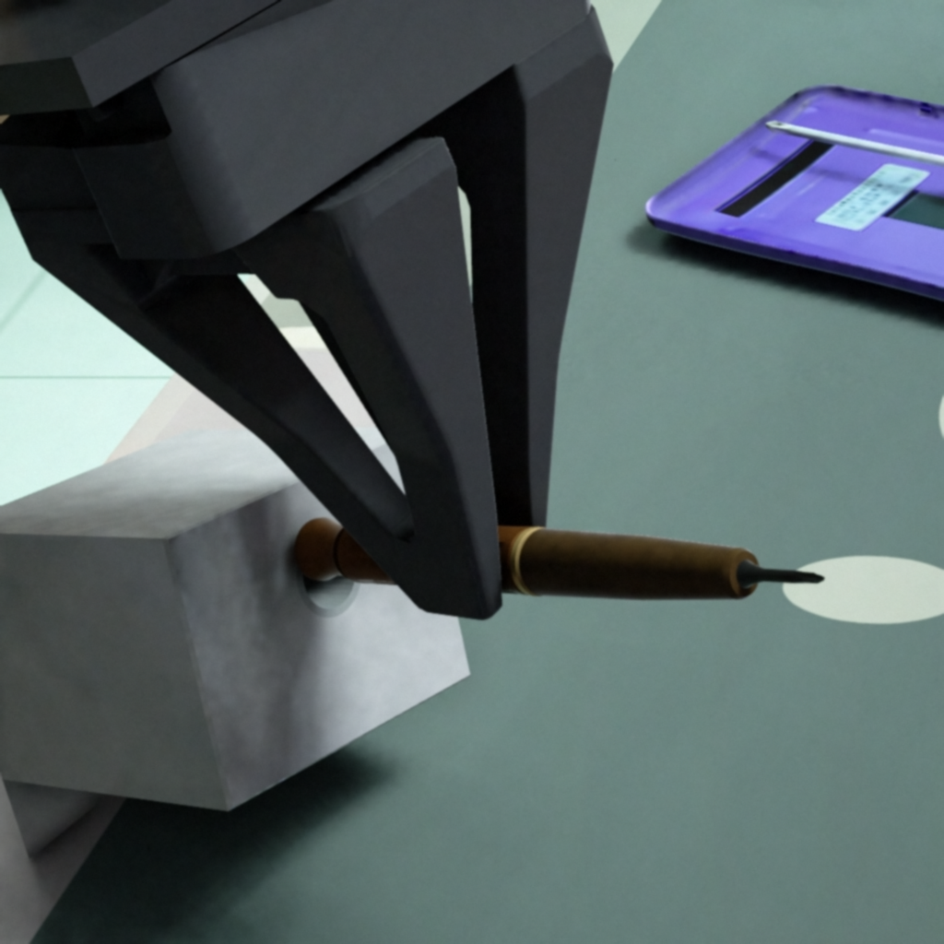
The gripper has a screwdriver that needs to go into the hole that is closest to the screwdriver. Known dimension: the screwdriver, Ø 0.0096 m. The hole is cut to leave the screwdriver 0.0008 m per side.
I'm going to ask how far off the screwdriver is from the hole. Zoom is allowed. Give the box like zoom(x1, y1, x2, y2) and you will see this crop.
zoom(190, 460, 390, 660)
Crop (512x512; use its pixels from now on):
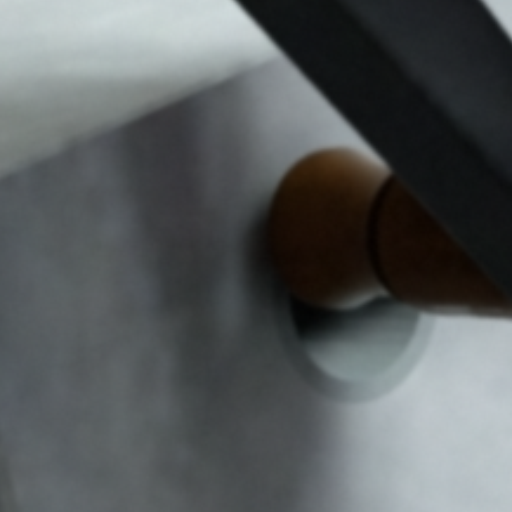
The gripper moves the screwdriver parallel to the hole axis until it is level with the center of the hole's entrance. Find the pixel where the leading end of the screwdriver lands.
(308, 226)
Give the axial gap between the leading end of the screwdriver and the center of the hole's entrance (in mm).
1.4 mm
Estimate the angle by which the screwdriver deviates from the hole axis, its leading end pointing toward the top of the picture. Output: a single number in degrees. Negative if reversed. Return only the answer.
1
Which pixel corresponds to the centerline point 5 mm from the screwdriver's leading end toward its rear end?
(379, 230)
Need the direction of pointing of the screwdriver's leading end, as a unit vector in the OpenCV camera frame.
[-0.68, -0.01, 0.73]
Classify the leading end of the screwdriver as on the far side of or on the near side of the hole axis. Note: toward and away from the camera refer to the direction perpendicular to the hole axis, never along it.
near side
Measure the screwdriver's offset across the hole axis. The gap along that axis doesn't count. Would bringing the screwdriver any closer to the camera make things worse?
Yes
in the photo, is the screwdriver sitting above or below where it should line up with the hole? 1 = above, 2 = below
1
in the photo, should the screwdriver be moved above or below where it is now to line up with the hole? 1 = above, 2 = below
2
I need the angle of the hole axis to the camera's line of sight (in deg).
44°
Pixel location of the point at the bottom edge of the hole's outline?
(353, 381)
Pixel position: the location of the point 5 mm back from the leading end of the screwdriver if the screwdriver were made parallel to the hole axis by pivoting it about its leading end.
(384, 229)
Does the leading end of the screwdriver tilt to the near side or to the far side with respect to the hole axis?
far side
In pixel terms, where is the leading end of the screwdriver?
(324, 227)
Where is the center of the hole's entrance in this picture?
(357, 286)
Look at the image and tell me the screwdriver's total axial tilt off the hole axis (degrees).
5°
